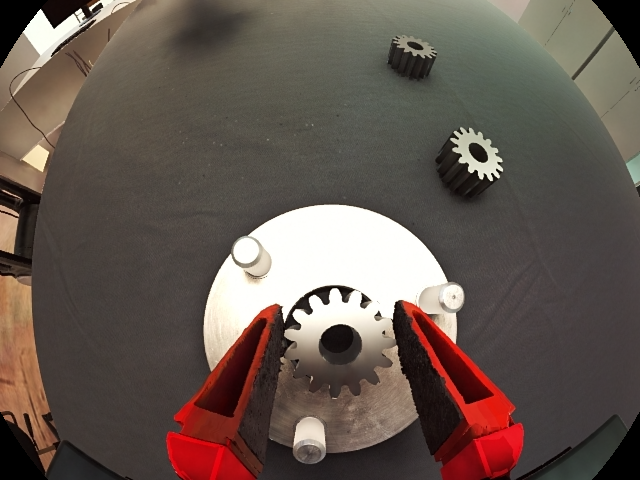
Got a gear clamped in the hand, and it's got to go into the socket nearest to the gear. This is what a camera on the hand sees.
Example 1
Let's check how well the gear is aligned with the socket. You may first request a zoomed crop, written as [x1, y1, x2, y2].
[240, 230, 430, 420]
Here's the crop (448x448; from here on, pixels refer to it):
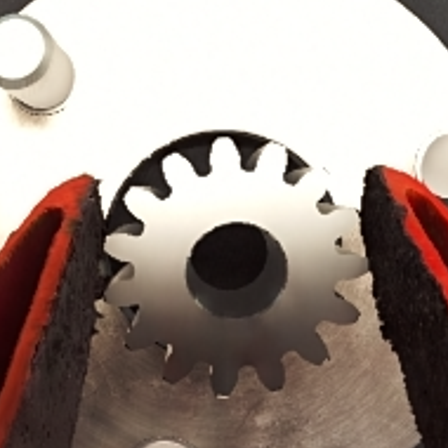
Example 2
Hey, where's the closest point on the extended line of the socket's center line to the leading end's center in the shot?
[227, 251]
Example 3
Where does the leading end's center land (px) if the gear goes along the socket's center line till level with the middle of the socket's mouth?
[225, 248]
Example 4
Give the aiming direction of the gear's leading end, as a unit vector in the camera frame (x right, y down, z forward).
[0.02, 0.27, 0.96]
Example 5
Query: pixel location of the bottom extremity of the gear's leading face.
[228, 354]
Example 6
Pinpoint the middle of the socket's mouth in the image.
[223, 247]
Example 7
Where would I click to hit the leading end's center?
[228, 252]
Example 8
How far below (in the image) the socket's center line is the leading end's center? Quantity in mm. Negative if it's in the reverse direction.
0.2
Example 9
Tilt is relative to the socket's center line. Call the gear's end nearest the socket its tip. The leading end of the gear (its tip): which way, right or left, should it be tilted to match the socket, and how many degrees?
Left, 2°
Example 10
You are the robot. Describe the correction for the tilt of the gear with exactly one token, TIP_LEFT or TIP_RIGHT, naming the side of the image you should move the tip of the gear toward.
TIP_LEFT
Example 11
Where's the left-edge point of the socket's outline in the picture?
[102, 246]
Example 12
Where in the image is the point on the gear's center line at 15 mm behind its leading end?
[233, 262]
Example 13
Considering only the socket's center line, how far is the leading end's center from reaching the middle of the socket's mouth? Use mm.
Can't tell exactly when looking along the axis: probably 3 to 17 mm. A look from the side would settle it.
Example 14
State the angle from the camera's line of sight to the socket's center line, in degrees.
7
